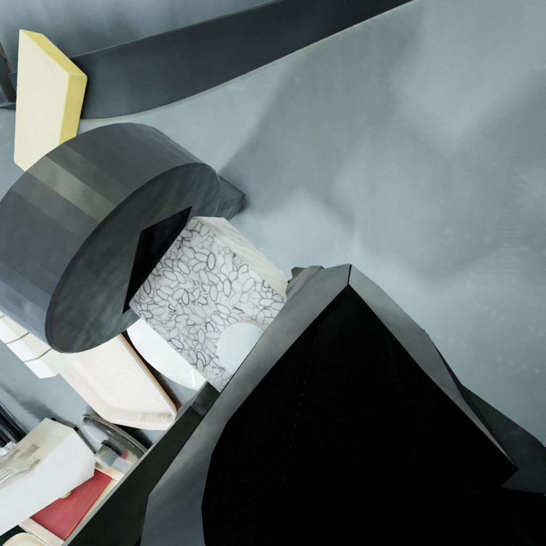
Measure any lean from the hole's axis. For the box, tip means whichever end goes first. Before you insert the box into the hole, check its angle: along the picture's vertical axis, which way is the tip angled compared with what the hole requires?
Up

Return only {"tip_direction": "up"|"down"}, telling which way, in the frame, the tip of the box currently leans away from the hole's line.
{"tip_direction": "up"}

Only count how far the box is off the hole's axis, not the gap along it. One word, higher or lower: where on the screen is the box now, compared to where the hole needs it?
higher
